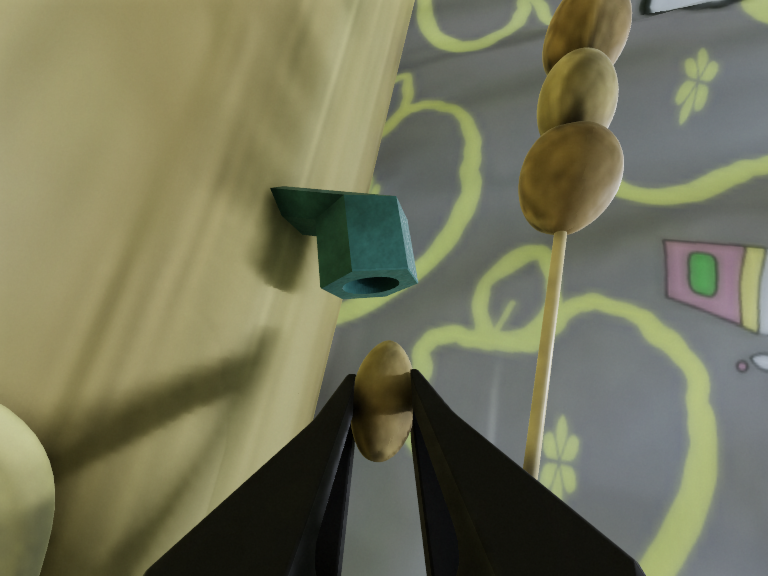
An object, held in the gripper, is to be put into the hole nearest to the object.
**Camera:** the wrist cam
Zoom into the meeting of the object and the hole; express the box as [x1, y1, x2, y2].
[190, 220, 490, 520]
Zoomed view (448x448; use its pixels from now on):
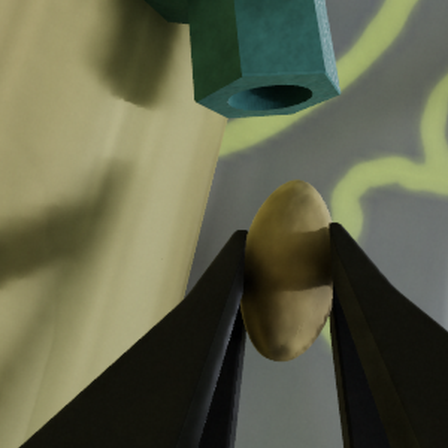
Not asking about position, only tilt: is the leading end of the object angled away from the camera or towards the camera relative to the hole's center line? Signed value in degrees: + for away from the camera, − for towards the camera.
+20
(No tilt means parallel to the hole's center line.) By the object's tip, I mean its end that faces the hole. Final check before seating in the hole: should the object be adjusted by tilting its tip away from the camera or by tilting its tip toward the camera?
It should be adjusted by tilting its tip 20° toward the camera.
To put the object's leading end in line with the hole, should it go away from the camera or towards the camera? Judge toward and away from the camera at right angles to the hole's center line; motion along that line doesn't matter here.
Towards
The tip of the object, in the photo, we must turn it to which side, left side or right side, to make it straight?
left
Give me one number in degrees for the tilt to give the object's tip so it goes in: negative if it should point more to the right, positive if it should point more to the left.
+13°
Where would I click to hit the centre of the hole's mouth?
[271, 98]
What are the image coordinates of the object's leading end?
[299, 181]
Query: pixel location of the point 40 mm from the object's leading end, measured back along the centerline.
[280, 349]
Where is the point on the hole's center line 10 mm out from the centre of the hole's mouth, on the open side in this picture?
[275, 133]
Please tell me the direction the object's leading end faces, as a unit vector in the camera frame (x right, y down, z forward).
[0.12, -0.80, 0.59]
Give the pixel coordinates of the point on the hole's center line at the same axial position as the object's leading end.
[281, 182]
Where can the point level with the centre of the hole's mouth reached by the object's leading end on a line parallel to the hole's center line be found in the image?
[288, 101]
